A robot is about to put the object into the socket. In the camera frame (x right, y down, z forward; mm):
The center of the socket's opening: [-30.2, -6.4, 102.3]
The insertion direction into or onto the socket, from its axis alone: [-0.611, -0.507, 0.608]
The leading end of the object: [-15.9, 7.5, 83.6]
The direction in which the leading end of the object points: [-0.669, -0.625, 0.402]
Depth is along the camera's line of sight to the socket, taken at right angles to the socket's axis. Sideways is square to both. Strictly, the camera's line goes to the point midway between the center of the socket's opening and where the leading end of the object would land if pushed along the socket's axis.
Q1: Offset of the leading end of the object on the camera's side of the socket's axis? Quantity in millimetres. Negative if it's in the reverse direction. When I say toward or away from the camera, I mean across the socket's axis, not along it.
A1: 2.3

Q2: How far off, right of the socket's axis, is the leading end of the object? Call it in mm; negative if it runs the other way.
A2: -2.1

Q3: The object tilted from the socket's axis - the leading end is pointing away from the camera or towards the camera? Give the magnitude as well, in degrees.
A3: towards, 14.0 deg
